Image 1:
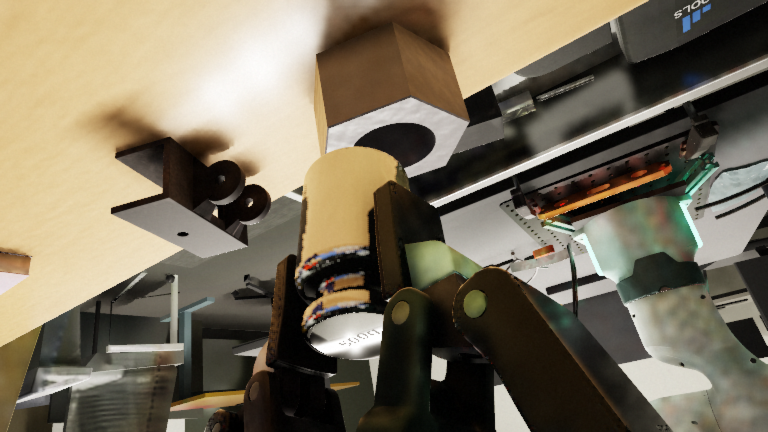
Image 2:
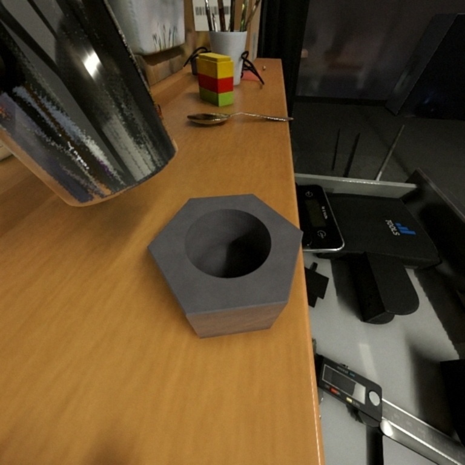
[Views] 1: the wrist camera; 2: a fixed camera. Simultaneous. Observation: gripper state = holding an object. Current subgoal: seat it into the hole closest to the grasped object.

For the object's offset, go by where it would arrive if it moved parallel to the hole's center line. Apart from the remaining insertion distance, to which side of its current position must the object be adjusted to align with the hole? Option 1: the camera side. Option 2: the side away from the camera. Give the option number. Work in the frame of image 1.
2
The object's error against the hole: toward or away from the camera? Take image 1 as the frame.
Toward
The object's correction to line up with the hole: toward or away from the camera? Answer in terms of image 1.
Away
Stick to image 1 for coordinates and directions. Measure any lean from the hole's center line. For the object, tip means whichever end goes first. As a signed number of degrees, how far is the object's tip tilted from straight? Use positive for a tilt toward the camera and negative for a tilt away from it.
-18°
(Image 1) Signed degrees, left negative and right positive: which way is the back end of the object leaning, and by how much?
-5°
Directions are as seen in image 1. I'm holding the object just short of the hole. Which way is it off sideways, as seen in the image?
Left.
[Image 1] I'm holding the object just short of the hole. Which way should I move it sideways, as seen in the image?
Right.
